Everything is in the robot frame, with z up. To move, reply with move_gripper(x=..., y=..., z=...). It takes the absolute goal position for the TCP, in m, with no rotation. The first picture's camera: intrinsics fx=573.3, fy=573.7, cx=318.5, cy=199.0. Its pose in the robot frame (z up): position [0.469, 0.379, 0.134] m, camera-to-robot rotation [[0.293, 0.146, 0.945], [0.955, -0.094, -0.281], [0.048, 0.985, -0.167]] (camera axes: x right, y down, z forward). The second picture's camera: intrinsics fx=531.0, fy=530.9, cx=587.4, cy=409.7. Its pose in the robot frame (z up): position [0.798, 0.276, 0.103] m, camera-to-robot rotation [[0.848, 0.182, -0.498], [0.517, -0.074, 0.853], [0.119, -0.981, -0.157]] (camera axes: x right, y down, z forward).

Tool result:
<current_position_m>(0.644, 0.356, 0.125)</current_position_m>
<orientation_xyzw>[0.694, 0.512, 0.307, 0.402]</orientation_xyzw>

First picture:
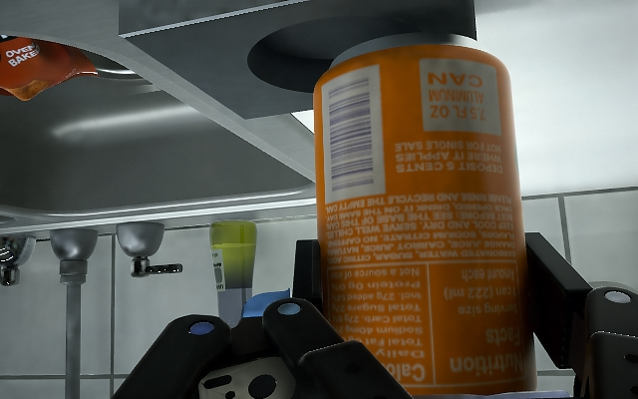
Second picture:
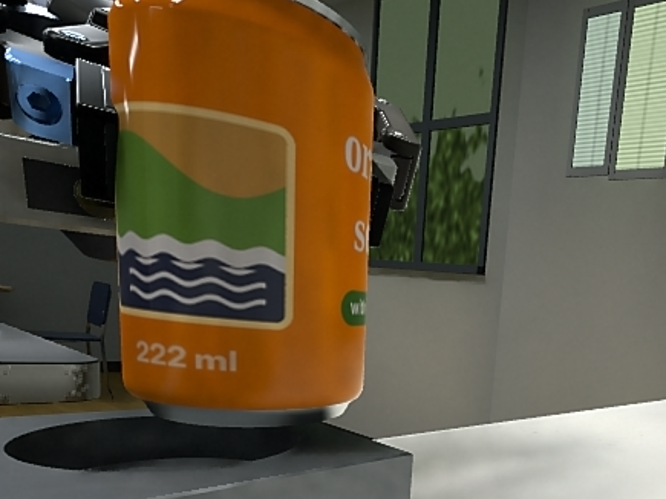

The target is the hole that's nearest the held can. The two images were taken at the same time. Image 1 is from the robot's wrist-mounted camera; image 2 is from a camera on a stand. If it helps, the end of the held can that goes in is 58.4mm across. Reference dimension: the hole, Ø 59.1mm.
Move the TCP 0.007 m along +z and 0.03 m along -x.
move_gripper(x=0.614, y=0.356, z=0.132)
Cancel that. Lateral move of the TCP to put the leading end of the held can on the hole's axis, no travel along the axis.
move_gripper(x=0.645, y=0.335, z=0.125)
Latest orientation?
[0.694, 0.512, 0.307, 0.402]
